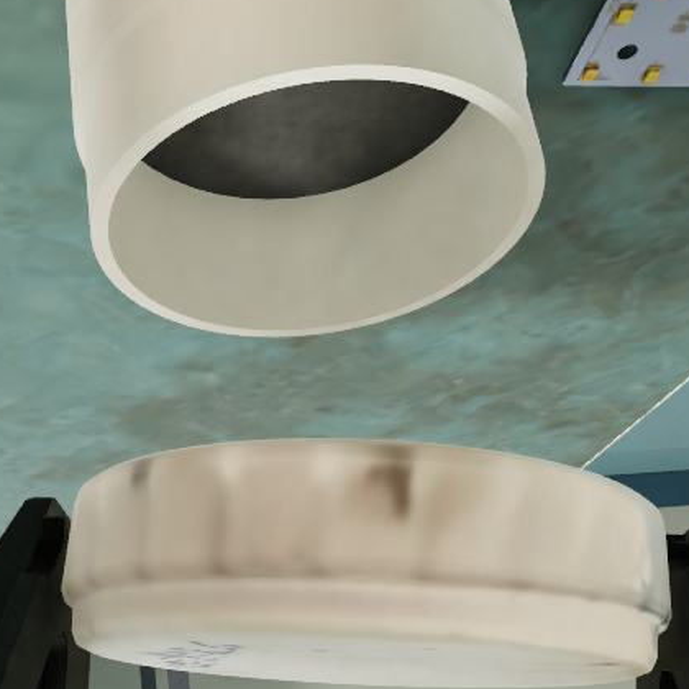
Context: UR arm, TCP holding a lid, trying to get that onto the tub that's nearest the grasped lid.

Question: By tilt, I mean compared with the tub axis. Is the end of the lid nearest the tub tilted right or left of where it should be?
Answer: right
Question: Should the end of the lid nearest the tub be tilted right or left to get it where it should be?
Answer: left
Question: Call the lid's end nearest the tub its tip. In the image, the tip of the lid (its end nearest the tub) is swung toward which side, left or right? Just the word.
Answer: right
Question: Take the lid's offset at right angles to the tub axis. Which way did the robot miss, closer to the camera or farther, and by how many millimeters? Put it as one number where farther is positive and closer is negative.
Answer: +5.1 mm
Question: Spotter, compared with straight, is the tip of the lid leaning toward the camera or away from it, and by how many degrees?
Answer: Toward the camera, 4°
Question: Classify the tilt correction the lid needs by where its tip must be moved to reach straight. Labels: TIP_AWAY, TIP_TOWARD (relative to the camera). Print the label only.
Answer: TIP_AWAY
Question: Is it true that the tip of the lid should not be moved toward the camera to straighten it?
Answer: Yes
